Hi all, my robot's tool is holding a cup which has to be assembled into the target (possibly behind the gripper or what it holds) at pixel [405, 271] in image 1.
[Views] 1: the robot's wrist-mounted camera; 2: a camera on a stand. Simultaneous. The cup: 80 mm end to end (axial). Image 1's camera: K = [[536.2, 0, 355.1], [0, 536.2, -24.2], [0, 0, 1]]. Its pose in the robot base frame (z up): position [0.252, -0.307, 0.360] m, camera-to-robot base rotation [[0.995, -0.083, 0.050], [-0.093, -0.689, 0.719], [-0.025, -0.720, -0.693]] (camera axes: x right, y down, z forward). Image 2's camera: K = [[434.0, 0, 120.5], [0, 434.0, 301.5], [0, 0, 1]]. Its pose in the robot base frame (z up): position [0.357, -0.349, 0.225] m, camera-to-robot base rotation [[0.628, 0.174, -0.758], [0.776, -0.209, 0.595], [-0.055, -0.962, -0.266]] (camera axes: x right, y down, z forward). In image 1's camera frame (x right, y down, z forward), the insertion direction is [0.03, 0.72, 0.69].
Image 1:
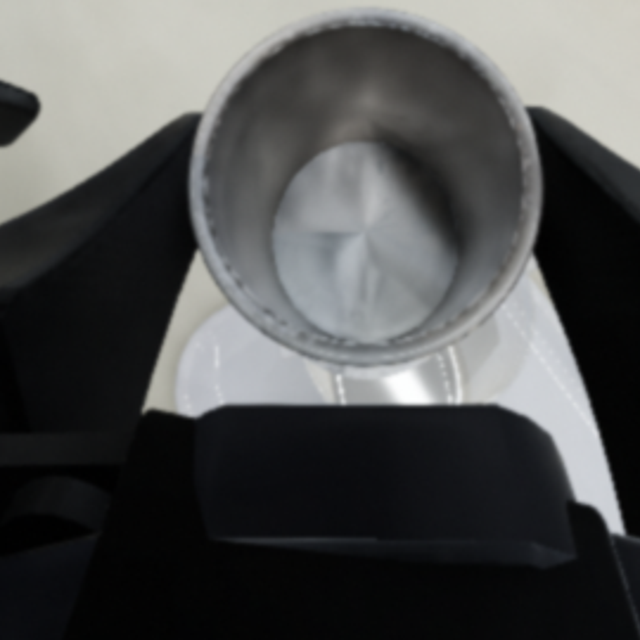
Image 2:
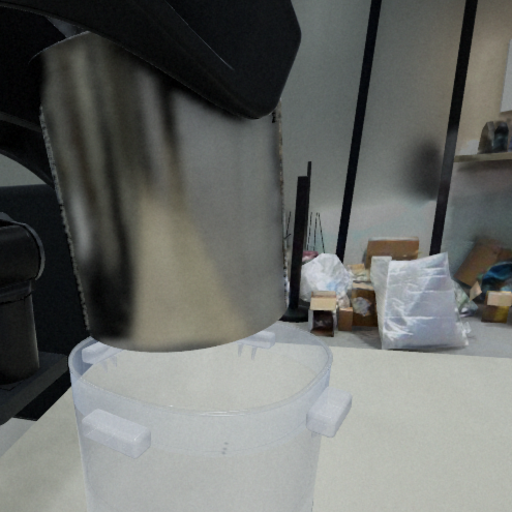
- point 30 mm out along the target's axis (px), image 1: (409, 235)
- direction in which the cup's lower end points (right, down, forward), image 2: [0.17, 0.93, 0.34]
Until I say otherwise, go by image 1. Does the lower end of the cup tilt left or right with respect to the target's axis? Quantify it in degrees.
left, 1 deg
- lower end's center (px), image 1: (365, 241)
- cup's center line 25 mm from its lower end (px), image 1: (365, 221)
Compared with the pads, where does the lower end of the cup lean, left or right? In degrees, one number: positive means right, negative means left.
0
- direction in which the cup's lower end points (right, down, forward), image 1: [0.02, 0.62, 0.79]
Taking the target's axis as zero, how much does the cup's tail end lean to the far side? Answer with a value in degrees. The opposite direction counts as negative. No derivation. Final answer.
-8
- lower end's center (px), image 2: (181, 304)
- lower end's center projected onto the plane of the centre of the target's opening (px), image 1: (366, 254)
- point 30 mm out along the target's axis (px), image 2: (195, 256)
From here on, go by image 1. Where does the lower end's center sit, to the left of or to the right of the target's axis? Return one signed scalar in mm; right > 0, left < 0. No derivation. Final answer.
-12.9
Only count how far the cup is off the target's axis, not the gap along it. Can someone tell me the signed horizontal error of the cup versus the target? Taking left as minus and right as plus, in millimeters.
-12.9 mm
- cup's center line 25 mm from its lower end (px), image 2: (172, 234)
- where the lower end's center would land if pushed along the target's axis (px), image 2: (182, 334)
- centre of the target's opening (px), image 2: (196, 347)
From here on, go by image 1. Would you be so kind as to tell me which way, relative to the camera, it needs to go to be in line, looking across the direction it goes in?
Toward the camera
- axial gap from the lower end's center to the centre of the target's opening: 10.9 mm
